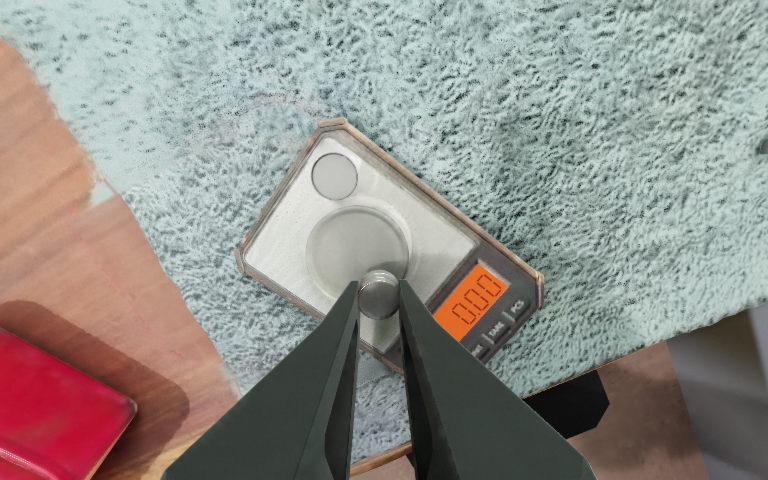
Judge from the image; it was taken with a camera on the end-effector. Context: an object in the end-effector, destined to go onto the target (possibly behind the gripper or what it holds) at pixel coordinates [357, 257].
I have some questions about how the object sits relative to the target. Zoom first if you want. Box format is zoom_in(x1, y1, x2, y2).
zoom_in(270, 150, 490, 370)
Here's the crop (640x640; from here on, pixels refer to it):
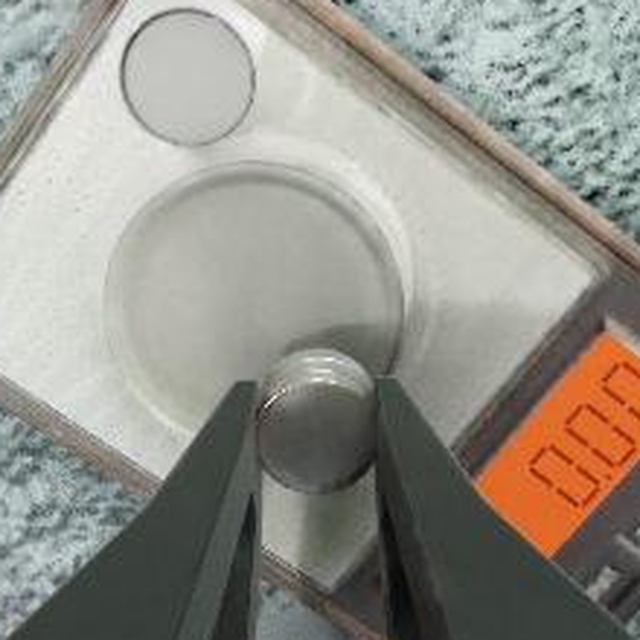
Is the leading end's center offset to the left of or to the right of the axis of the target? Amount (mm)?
11.1 mm right
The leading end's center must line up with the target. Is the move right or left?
left
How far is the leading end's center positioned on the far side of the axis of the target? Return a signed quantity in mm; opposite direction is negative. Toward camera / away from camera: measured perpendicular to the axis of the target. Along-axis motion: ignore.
9.1
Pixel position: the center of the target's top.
(253, 313)
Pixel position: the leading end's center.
(317, 402)
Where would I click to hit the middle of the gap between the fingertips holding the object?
(317, 410)
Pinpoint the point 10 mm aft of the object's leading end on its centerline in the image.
(316, 436)
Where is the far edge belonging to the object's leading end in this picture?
(309, 454)
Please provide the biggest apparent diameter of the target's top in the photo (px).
303
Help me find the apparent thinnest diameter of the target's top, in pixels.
288
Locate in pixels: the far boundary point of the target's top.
(235, 452)
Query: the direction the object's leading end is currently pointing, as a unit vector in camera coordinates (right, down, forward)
[-0.01, -0.28, 0.96]
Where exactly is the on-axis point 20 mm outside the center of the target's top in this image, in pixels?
(240, 357)
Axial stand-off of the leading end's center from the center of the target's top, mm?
8.9 mm
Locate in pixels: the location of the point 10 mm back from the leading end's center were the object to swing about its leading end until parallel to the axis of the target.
(316, 431)
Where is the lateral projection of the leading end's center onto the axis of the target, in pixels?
(248, 331)
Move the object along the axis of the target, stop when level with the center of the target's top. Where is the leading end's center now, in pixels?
(317, 379)
